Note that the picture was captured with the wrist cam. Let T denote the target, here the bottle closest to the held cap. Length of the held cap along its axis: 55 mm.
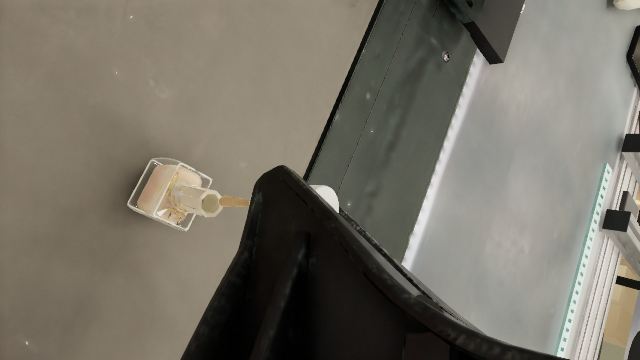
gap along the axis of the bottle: 2.1 mm
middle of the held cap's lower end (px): (220, 200)
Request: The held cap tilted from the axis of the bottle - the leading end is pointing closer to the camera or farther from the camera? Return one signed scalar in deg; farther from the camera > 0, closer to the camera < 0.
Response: -7
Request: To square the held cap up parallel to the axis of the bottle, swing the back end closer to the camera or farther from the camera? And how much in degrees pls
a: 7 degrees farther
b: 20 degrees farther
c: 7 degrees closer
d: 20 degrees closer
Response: c
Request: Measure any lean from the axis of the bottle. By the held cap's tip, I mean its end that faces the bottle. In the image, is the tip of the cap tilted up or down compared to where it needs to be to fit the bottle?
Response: down
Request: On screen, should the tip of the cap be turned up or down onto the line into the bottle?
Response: up
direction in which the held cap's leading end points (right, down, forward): [-0.75, -0.02, 0.66]
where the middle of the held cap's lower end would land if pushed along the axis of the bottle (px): (217, 200)
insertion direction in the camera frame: [-0.64, -0.08, 0.77]
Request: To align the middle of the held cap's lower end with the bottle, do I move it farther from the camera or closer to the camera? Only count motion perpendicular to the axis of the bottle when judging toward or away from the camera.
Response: closer
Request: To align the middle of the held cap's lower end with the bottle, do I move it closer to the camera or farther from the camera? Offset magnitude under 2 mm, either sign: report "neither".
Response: closer
